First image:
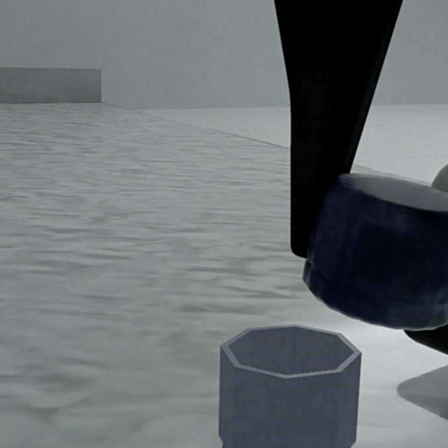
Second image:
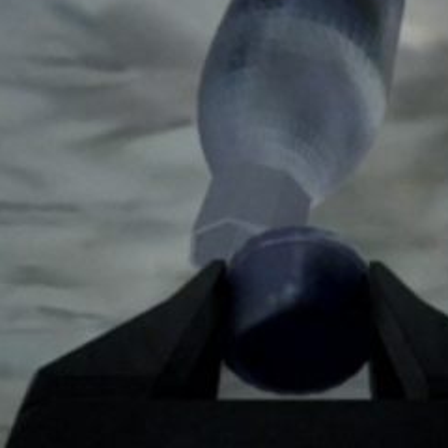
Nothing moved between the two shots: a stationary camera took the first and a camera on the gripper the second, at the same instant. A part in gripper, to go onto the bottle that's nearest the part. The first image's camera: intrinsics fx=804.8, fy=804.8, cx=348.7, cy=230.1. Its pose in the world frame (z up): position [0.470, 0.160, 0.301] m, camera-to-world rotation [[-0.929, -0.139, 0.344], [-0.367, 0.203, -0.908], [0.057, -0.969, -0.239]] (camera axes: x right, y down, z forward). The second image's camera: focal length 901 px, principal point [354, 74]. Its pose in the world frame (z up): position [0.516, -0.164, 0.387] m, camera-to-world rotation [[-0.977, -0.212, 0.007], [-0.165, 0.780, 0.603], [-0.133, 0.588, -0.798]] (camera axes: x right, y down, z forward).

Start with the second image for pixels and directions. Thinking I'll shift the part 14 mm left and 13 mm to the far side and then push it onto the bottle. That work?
Not yet. Swing the part's tail end 9° left and 3° to the far side, pivoting on its leading end. Then make that move, and slide it straight on.
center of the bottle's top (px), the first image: [291, 348]
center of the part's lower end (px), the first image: [379, 300]
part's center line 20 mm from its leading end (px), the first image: [400, 211]
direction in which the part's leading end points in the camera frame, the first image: [-0.22, 0.94, 0.25]
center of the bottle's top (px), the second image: [242, 259]
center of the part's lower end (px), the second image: [297, 271]
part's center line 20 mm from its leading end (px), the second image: [295, 339]
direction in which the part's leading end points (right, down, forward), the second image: [-0.03, -0.58, 0.81]
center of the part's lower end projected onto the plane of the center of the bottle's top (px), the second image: [305, 240]
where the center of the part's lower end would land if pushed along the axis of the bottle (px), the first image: [376, 343]
